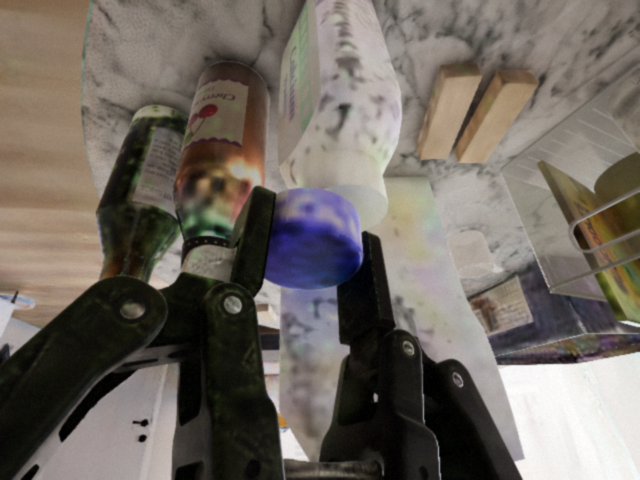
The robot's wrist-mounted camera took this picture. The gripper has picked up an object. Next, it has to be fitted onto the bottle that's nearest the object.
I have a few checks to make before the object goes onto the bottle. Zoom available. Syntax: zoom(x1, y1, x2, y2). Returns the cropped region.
zoom(130, 50, 450, 370)
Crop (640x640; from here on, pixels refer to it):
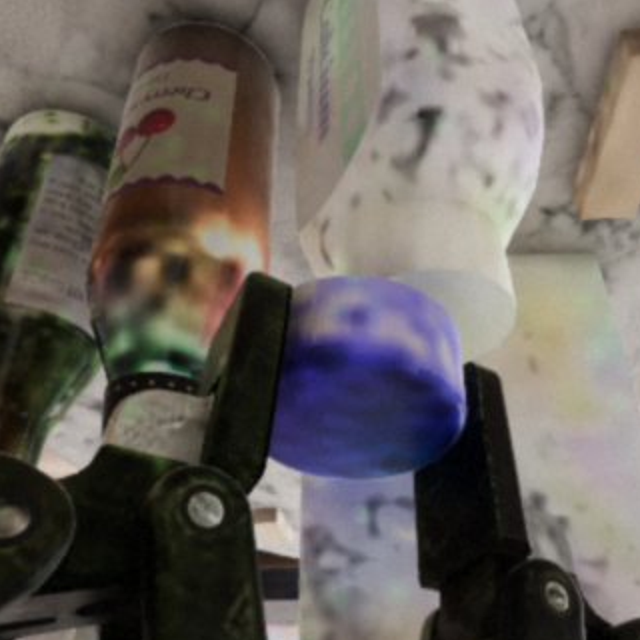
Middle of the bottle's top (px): (427, 327)
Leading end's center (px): (354, 351)
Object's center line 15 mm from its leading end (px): (351, 417)
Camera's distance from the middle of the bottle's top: 12.8 cm
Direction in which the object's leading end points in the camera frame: [0.02, -0.80, 0.61]
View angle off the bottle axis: 55.1 degrees
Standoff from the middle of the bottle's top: 8.7 mm
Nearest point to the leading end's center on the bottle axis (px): (431, 363)
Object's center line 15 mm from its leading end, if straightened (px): (356, 422)
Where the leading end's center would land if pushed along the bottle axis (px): (353, 313)
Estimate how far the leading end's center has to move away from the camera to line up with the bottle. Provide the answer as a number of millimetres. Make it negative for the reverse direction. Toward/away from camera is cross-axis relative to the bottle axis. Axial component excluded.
+6.2
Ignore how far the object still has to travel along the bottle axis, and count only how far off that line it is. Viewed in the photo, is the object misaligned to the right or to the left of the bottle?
Left
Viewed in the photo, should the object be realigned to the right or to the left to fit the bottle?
Right
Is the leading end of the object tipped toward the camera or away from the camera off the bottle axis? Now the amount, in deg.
Away, 7.1 degrees
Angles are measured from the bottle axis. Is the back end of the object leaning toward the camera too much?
Yes
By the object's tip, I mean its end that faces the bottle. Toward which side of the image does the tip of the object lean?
Right
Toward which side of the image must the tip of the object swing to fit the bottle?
Left
